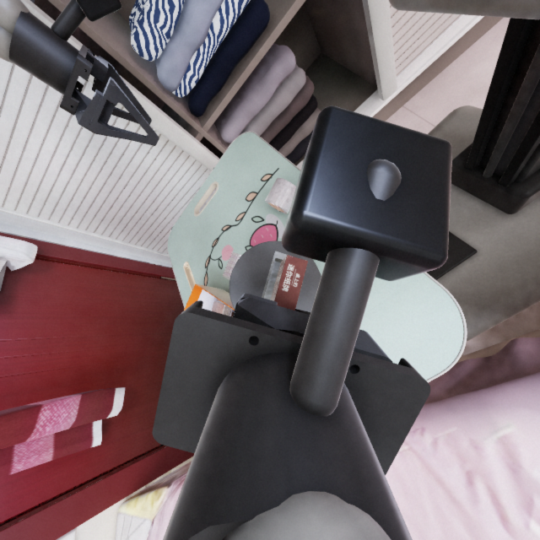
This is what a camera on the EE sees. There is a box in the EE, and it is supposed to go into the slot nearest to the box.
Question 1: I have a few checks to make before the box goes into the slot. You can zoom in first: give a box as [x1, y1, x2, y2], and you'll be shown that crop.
[210, 230, 330, 350]
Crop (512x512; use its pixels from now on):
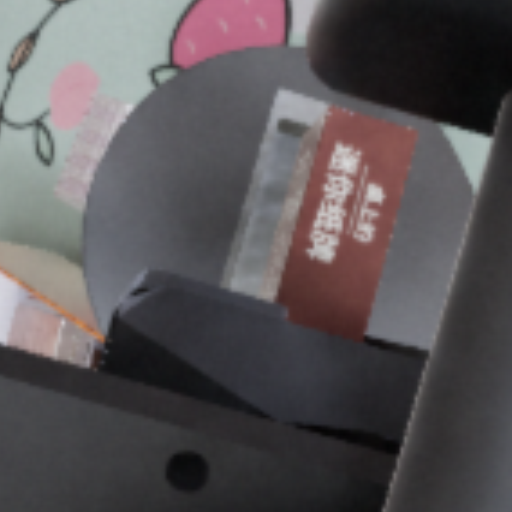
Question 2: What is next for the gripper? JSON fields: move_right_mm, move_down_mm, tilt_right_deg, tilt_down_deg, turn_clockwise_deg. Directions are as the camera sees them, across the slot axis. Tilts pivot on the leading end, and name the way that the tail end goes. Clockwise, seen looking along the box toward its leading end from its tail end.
{"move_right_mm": -2.1, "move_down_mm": -6.7, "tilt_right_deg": 2, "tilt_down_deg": -1, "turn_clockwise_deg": 1}
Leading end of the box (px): (307, 264)
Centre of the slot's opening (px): (285, 240)
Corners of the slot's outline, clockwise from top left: (279, 116), (355, 139), (291, 369), (212, 345)
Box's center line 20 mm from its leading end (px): (319, 264)
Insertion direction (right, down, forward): [-0.10, 0.12, 0.99]
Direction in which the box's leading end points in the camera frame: [-0.07, 0.10, 0.99]
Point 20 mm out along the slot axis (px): (296, 237)
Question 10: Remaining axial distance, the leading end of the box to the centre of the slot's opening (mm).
Hard to tell from nearly end-on: about 20 to 44 mm. A side view would help.
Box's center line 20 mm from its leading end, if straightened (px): (321, 262)
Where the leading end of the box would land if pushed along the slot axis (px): (293, 265)
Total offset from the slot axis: 7.0 mm
